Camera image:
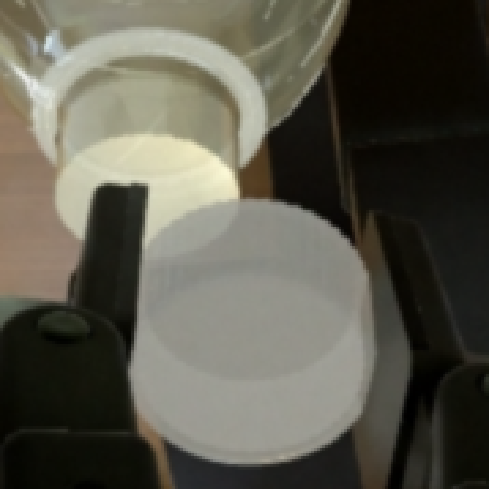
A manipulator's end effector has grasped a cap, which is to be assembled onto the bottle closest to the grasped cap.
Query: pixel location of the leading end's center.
(249, 298)

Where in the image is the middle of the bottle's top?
(147, 199)

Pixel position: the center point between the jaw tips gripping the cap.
(248, 270)

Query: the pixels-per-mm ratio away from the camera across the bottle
5.3

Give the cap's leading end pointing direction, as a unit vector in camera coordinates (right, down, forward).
[0.01, -0.45, 0.89]

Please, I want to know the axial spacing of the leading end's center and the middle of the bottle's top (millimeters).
16.3 mm

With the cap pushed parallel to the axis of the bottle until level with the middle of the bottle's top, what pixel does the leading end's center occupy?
(245, 196)

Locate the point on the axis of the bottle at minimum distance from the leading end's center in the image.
(144, 300)

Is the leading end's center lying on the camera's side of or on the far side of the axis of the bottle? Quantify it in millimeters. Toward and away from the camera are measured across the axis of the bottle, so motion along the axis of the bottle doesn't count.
Camera's side, 0.3 mm

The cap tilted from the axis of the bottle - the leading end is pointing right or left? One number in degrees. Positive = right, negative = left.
2

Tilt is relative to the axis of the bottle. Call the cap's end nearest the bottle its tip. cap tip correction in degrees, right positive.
-2

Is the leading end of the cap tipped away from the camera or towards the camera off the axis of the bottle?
Away
